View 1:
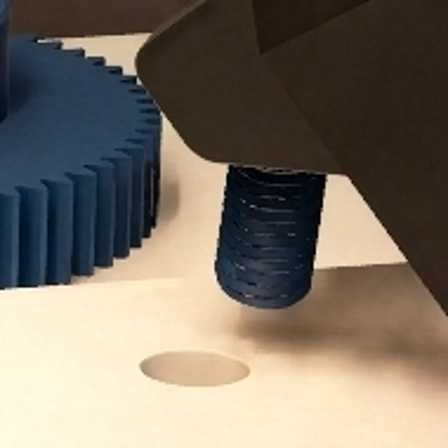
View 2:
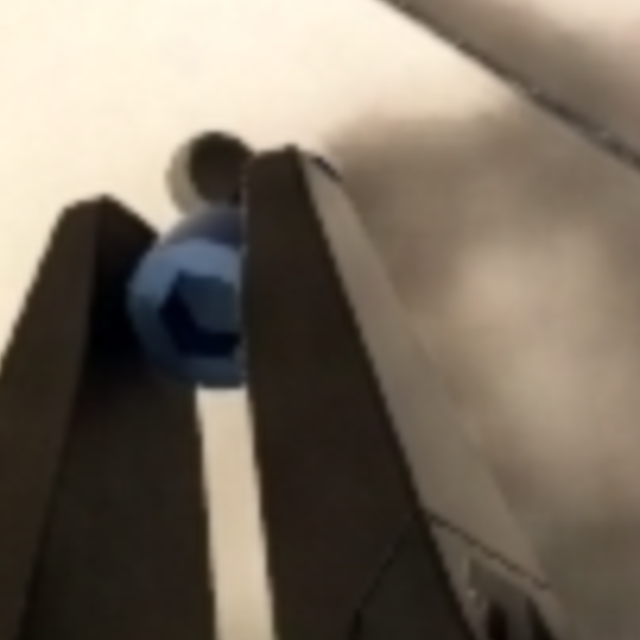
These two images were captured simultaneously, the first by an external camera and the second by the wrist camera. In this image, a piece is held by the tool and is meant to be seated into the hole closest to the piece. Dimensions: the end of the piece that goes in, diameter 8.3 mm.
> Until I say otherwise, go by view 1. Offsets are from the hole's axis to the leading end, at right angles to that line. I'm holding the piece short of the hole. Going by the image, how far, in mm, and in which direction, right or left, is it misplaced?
5.3 mm, right
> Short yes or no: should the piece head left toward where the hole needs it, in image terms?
Yes
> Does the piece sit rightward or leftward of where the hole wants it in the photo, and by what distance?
Rightward, 5.3 mm
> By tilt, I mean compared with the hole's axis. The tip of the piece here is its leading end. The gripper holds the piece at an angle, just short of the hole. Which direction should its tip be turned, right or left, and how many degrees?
Right, 4 degrees
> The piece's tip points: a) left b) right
a
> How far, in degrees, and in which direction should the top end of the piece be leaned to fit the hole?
4° to the left
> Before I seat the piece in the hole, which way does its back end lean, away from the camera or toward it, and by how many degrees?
Toward the camera, by 18 degrees.
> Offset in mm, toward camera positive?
-6.3 mm
